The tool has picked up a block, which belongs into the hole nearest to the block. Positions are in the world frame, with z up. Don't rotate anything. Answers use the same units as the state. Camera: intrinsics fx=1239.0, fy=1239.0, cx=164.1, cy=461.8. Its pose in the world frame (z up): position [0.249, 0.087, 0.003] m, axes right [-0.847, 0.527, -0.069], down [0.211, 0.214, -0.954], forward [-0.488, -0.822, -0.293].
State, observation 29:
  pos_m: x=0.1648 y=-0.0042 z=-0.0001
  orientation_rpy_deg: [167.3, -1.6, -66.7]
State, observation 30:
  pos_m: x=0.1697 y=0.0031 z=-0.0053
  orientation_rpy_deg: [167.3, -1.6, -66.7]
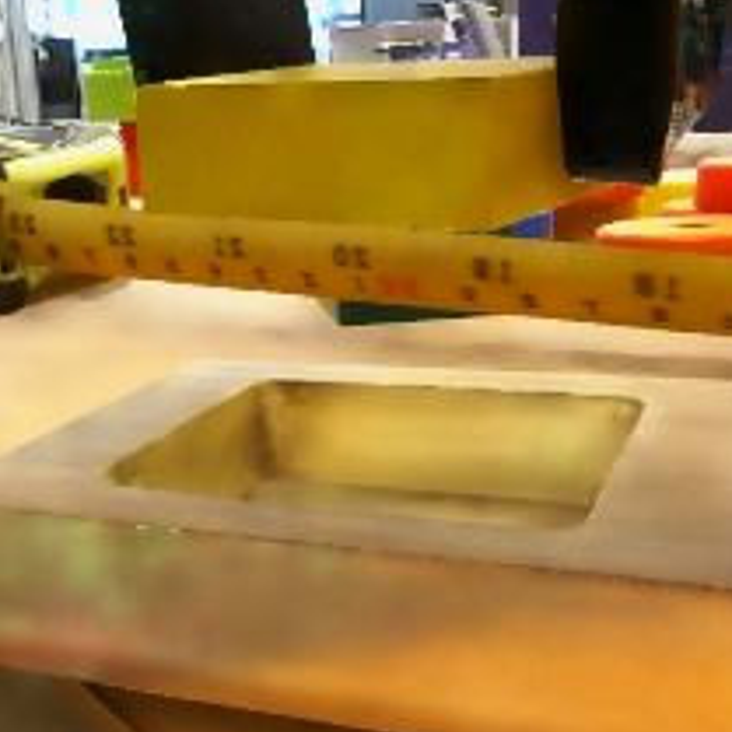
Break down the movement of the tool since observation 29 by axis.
x=0.0049 y=0.0073 z=-0.0052
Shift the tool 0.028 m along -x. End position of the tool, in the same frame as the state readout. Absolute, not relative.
x=0.1417 y=0.0031 z=-0.0053
